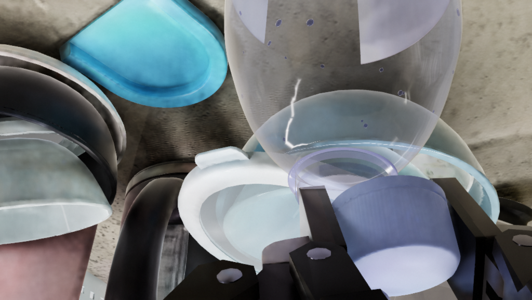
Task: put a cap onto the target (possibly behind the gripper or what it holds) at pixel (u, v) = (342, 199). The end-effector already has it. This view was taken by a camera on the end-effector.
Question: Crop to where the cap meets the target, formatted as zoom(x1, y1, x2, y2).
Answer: zoom(230, 30, 500, 300)
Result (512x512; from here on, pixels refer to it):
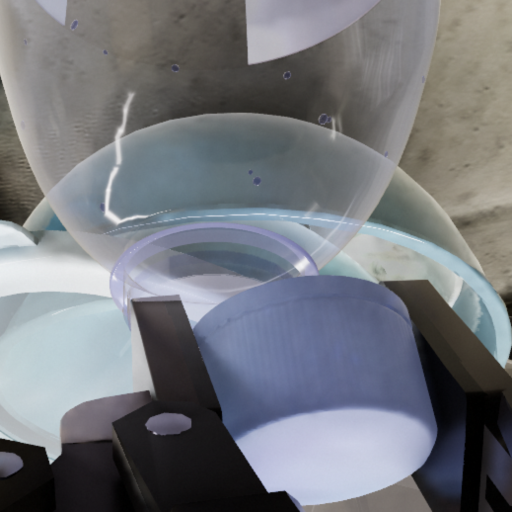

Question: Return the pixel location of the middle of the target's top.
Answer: (213, 321)

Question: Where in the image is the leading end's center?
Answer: (296, 336)

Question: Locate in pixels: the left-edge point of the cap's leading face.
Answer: (185, 350)

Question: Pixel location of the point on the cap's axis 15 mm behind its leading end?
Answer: (317, 436)

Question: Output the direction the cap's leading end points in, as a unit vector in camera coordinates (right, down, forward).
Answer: [-0.06, -0.80, 0.60]

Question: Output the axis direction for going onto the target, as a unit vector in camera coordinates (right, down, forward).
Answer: [0.06, -0.81, 0.58]

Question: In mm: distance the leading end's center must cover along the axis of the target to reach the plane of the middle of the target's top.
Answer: 5.7 mm

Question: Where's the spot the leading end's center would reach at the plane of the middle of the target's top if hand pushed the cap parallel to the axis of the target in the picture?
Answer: (294, 300)

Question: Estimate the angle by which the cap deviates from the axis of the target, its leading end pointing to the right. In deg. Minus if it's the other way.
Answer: -7

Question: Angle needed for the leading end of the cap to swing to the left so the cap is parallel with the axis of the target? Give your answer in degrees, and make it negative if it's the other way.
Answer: -7

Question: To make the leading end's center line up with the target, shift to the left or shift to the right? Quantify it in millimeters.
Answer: left, 11.4 mm

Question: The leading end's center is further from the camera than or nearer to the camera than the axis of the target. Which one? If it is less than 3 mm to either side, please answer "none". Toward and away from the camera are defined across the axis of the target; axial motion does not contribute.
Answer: nearer

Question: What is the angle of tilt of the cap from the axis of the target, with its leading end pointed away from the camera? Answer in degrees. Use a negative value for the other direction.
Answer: 0
